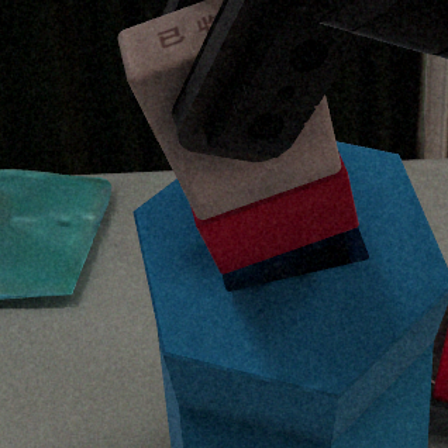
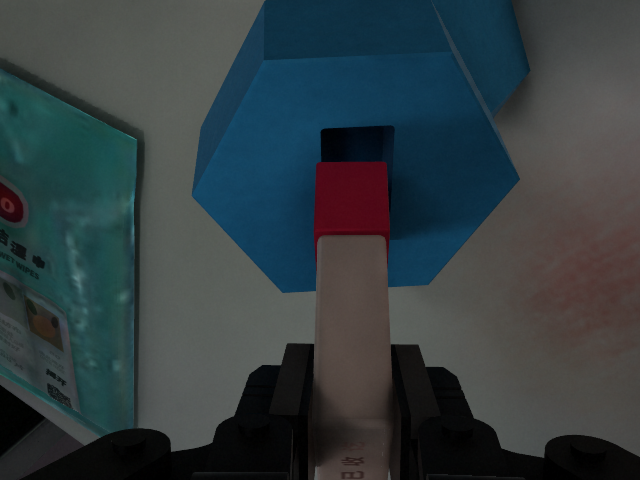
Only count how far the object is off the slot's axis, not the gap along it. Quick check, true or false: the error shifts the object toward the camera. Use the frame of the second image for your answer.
False

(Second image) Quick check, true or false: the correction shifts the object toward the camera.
True

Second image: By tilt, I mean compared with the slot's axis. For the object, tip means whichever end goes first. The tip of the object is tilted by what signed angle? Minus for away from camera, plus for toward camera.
+10°

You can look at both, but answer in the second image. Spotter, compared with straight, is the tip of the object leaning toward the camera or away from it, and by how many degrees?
Toward the camera, 10°

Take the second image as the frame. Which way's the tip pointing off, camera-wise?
Toward the camera.

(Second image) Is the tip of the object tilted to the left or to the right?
The tip is tilted to the right.

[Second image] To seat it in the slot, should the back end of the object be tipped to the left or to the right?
right

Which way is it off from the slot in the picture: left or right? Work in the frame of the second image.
Left
